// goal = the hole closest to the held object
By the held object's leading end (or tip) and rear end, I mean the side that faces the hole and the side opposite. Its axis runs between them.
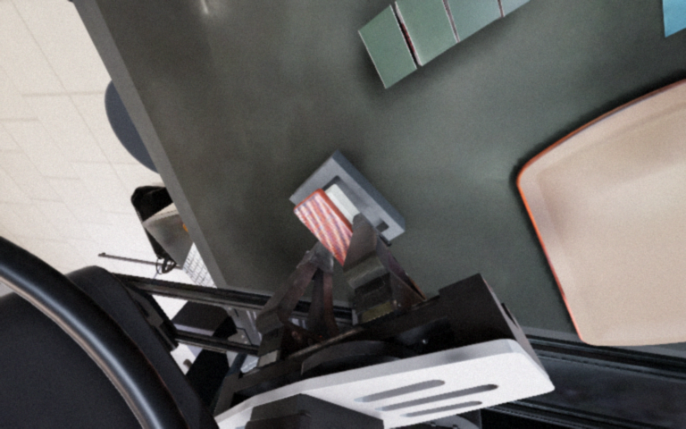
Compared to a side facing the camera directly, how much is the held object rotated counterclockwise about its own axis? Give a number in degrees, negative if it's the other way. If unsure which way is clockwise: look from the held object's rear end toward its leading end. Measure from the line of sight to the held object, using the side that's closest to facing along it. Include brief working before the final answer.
Across its leading end, its midline runs from (319,194) to (372,254)
Square to the camera, that would run from (308,212) to (386,239)
So it's rolled about 34° clockwise
So: -34
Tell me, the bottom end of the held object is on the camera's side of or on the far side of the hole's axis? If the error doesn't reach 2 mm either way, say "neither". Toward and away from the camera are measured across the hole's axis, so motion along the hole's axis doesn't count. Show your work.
Leading end at (347,226), hole at (350,212)
Gap along the axis ≈ 32.9 mm
Pushed straight in, it lands at (353,206)
Its miss has a component of 7.1 px towards the camera
Scale that way ≈ 0.87 px/mm
Offset = 7.1 / 0.87 = 8.2 mm
So: Camera's side
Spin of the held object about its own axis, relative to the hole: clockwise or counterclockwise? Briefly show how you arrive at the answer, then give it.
Across its leading end, its midline runs from (319,194) to (372,254)
Matched to the hole, that would run from (317,196) to (374,253)
So it's rolled about 4° clockwise
So: Clockwise
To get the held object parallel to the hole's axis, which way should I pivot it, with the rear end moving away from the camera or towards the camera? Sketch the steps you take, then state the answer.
Leading end at (347,226)
30 mm back along its center line: (340,245)
If it were straight, that would be at (339,249)
The difference has a component of 4.4 px towards the camera
At about 1.01 px/mm, that's 4.4 / 1.01 = 4.4 mm
Its rear end leans asin(4.4 / 30) = 8° that way, so its leading end points away from the camera
So: Away
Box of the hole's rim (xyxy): [311, 174, 390, 244]
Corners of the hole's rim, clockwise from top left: (311,197), (337,174), (390,227), (362,244)
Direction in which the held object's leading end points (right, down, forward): [0.17, -0.42, 0.89]
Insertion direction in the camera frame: [0.20, -0.54, 0.82]
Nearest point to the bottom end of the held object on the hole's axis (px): (344,232)
